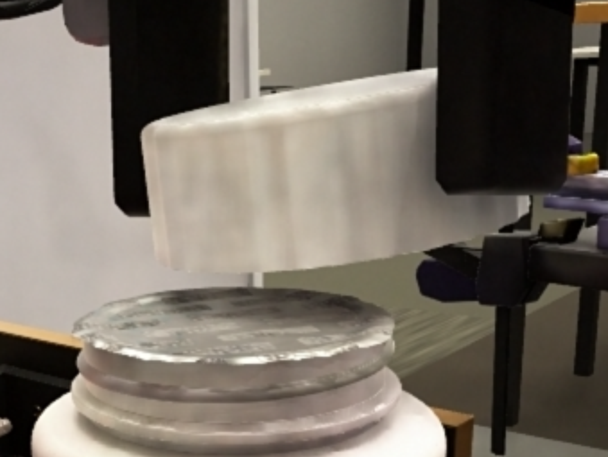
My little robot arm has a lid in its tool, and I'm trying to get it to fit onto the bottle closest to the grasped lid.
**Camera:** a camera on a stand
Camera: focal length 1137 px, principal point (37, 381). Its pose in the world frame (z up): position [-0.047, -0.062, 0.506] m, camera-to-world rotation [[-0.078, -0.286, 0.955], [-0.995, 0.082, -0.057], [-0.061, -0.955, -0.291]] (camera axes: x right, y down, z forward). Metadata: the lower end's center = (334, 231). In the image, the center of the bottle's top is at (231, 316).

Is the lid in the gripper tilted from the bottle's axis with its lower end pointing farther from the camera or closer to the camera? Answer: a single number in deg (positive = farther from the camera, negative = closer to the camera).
-1
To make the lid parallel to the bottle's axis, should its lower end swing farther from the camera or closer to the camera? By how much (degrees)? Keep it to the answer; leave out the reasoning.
1 degree farther
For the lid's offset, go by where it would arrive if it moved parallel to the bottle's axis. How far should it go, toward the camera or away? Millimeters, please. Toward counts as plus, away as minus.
+23.7 mm
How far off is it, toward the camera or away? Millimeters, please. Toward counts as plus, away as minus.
-23.7 mm
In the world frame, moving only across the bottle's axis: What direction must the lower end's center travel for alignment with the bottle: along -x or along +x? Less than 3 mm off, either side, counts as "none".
-x
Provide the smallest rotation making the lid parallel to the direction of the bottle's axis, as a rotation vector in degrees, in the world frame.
[7, -3, 0]
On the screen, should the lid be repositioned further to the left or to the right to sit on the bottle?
It should be repositioned further to the left.
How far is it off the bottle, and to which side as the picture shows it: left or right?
13.5 mm to the right
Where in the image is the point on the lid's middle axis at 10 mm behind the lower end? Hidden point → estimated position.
(327, 161)
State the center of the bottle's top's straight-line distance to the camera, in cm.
14.8 cm
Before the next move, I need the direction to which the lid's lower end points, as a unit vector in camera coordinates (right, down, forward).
[0.18, 0.95, 0.25]
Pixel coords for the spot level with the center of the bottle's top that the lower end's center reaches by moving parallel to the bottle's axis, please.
(334, 275)
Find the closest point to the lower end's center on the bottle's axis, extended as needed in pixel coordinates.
(231, 266)
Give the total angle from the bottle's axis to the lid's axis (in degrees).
7
